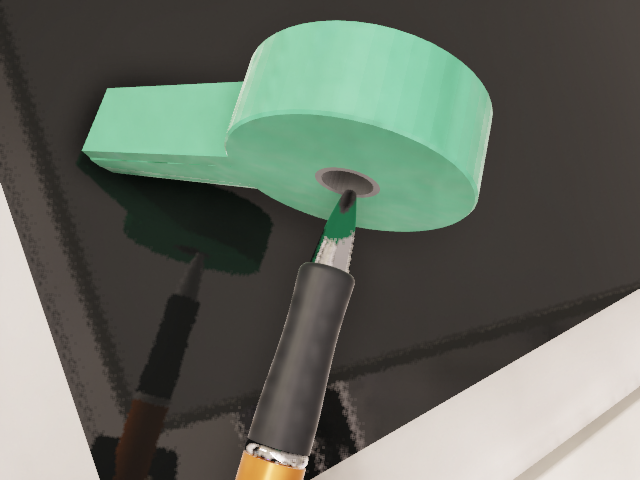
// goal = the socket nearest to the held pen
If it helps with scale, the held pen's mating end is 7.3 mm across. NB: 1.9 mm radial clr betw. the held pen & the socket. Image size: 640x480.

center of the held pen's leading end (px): [350, 191]
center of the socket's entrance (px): [347, 183]
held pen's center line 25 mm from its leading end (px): [319, 303]
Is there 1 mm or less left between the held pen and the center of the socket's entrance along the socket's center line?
yes
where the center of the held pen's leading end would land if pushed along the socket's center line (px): [351, 190]
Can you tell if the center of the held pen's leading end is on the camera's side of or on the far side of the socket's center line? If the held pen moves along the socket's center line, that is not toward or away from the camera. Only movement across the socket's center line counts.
far side
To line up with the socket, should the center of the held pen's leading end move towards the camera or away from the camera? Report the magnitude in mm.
3.4 mm towards
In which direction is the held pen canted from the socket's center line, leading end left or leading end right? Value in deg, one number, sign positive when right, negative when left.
2
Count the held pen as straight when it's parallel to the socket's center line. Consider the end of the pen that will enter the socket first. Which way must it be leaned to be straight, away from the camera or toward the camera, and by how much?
Away from the camera, 2°
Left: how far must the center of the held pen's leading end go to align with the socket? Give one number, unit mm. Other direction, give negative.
1.2
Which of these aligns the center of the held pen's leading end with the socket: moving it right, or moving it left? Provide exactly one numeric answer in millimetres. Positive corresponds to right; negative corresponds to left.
-1.2
